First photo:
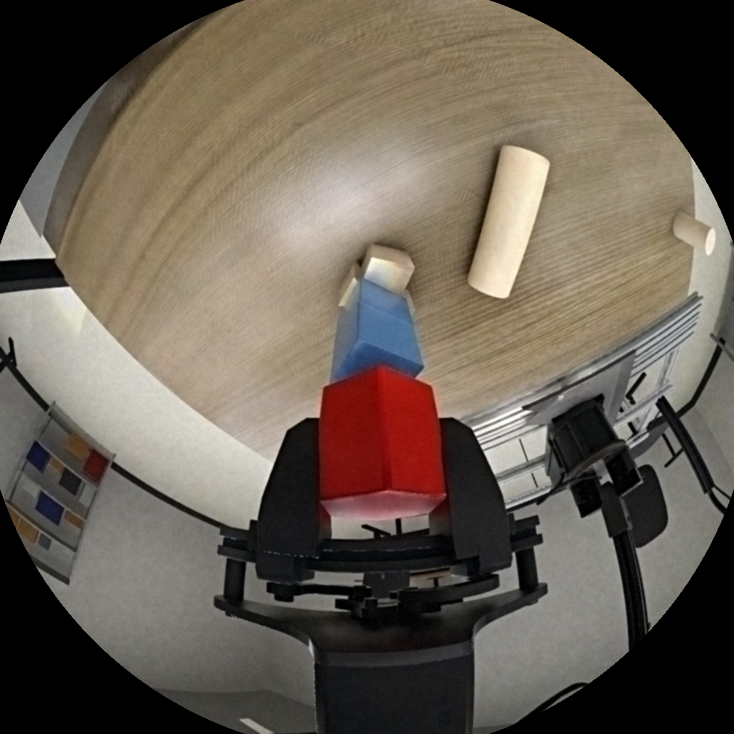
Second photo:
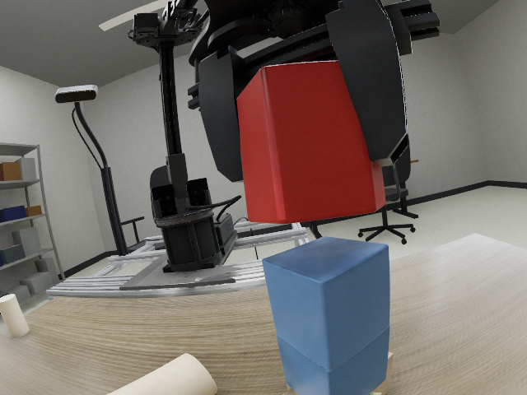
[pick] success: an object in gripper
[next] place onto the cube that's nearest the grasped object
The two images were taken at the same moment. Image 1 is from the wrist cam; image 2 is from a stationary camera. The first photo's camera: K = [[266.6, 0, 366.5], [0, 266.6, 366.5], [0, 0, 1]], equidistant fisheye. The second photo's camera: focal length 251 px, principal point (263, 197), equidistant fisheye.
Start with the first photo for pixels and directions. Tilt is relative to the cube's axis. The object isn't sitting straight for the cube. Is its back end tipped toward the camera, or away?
Away
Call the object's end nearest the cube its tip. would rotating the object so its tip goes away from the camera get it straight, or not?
yes
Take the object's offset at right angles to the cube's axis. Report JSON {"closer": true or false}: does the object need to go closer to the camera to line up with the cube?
{"closer": true}
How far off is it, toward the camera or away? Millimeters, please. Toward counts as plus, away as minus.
-1.9 mm
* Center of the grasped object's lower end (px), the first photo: (377, 403)
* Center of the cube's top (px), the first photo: (375, 379)
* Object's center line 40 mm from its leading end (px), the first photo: (381, 508)
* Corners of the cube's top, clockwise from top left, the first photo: (357, 338), (426, 367), (389, 410), (327, 389)
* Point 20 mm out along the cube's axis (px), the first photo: (377, 417)
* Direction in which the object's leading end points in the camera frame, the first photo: [-0.01, -0.74, 0.67]
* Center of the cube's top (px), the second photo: (323, 252)
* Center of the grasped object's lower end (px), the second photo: (318, 214)
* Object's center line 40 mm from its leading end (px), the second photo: (301, 92)
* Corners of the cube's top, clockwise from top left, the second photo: (259, 258), (324, 234), (390, 242), (321, 282)
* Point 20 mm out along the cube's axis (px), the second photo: (313, 189)
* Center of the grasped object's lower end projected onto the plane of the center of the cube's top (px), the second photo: (324, 250)
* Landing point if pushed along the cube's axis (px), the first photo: (376, 382)
